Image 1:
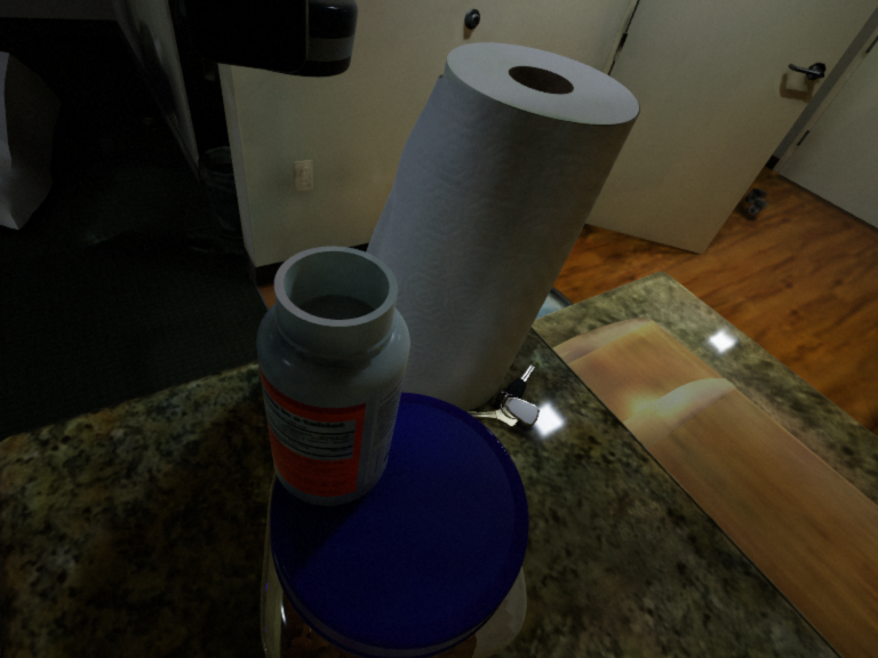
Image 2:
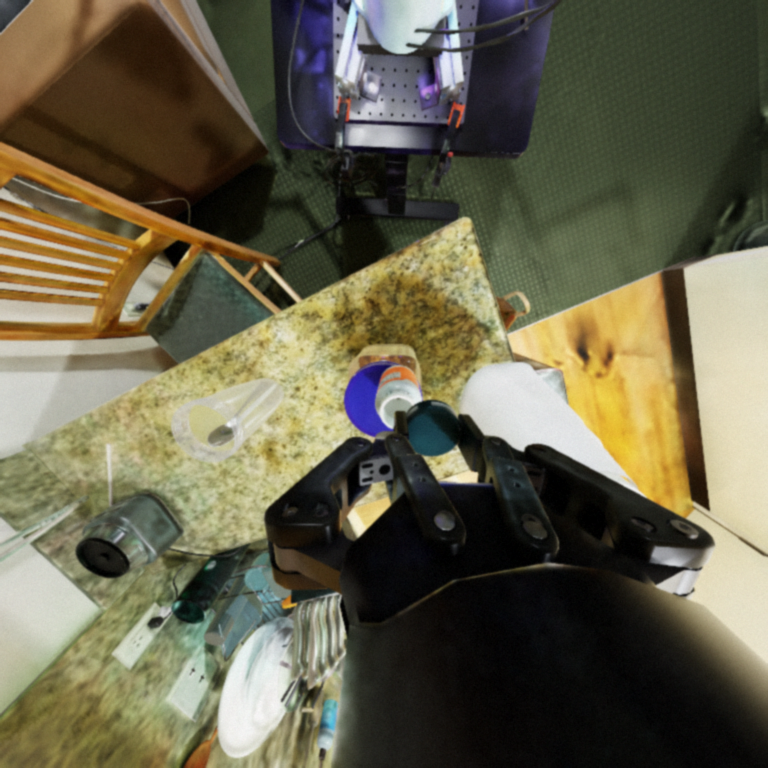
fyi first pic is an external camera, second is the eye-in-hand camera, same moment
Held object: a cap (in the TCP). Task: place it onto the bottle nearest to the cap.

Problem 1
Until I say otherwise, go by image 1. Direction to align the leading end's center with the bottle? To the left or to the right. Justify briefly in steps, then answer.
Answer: Leading end at [268, 41], bottle at [337, 282]
Gap along the axis ≈ 56.0 mm
Pushed straight on, it lands at [282, 235]
Its miss has a component of 54.1 px to the left
Scale that way ≈ 3.33 px/mm
Offset = 54.1 / 3.33 = 16.2 mm
So: Right
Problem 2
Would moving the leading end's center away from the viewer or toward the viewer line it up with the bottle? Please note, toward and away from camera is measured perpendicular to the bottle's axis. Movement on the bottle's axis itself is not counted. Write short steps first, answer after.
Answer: Image 1: leading end at [268, 41], bottle at [337, 282]
Image 2: leading end at [430, 423], bottle at [398, 413]
Let g be the gap along the axis, d the offset away from image 1's camera, and s the offset to the right in image 1
s ≈ -16.3 mm
In image 1 it looks 56.5 mm out along the axis: 0.75 g + 0.66 d + 0.05 s = 56.5
In image 2 it looks 22.4 mm across the axis (right is positive): 1.0 d + 0.04 s = 22.4
Solving: g = 56.1 mm, d = 23.1 mm
So: Toward
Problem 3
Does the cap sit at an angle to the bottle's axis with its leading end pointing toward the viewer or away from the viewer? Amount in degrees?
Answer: Toward, 1°
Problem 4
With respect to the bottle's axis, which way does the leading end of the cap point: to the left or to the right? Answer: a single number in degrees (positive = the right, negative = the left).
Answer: -8
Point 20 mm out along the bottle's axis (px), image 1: [339, 226]
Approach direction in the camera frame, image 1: [-0.18, 0.68, 0.71]
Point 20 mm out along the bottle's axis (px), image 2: [398, 422]
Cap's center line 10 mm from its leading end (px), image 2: [432, 431]
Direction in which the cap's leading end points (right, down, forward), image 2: [0.04, -0.42, 0.91]
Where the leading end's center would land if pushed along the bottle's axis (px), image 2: [422, 396]
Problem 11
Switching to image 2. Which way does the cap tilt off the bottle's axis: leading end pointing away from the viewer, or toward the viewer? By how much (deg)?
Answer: Toward, 8°
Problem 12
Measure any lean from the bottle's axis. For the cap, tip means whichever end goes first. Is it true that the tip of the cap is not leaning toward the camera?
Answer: No
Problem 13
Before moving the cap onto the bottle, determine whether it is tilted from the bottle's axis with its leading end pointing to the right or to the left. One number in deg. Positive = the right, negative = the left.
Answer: 0
